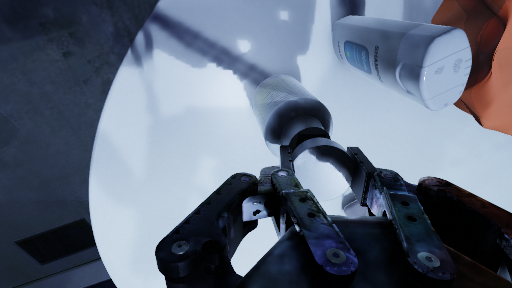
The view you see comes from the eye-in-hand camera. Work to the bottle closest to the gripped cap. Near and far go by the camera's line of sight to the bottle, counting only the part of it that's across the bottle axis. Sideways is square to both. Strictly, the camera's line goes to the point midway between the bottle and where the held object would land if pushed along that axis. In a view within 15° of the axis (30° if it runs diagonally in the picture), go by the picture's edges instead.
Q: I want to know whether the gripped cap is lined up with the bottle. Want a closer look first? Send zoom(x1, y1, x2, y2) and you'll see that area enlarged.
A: zoom(260, 110, 360, 210)
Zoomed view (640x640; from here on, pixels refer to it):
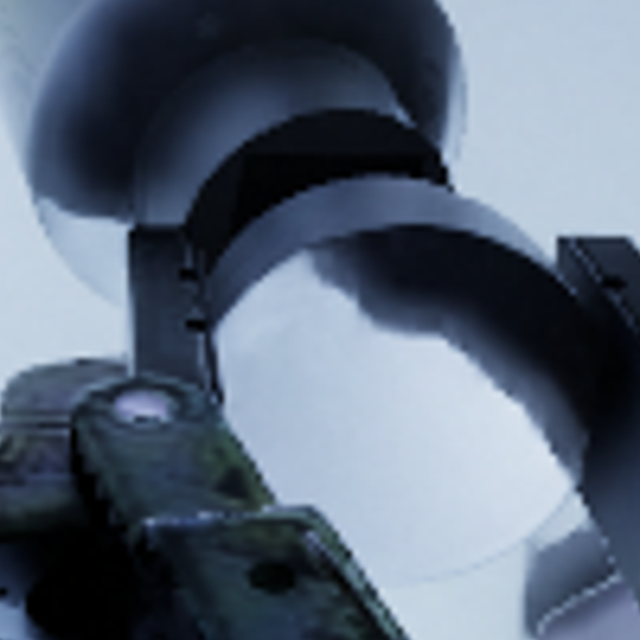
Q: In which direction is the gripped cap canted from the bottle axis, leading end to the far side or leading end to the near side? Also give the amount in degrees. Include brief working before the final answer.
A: If it were straight, the gripped cap would be seen about 42° from end-on
It's seen about 28° from end-on
Its rear end leans 42 - 28 = 14° to the near side, so its leading end points to the far side
Answer: Far side, 14°
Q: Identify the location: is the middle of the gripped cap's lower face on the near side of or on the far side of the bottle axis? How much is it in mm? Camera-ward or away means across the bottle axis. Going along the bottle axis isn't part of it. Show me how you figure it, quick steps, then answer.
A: Leading end at (368, 338), bottle at (317, 238)
Gap along the axis ≈ 14.1 mm
Pushed straight on, it lands at (320, 268)
Its miss has a component of 27.0 px to the far side
Scale that way ≈ 7.07 px/mm
Offset = 27.0 / 7.07 = 3.8 mm
Answer: Far side, 3.8 mm
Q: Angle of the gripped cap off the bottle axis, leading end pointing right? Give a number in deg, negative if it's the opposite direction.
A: 6
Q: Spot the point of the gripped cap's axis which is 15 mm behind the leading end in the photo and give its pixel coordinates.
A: (393, 408)
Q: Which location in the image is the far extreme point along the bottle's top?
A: (379, 330)
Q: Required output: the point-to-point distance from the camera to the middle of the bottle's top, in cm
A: 18.2 cm
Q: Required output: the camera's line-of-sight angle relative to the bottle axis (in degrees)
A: 38°
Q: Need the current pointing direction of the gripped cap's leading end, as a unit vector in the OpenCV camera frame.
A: [0.06, -0.37, 0.93]
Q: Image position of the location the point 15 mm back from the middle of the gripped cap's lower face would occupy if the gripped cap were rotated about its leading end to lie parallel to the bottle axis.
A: (426, 425)
